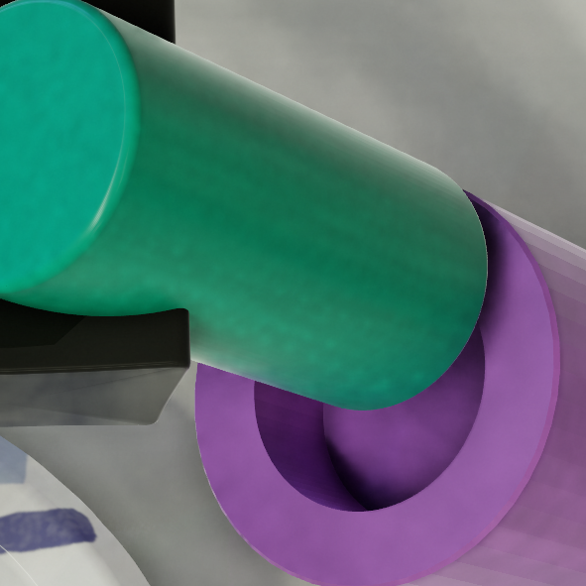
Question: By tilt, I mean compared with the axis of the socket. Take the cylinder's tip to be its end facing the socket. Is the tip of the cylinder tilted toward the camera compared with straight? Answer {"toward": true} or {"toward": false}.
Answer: {"toward": true}
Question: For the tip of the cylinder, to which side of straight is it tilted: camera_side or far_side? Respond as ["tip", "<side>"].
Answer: ["tip", "camera_side"]
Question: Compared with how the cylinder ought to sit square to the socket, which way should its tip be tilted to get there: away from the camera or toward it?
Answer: Away from the camera
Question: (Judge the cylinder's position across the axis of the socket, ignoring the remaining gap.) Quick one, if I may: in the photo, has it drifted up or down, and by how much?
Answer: Up, 10.2 mm
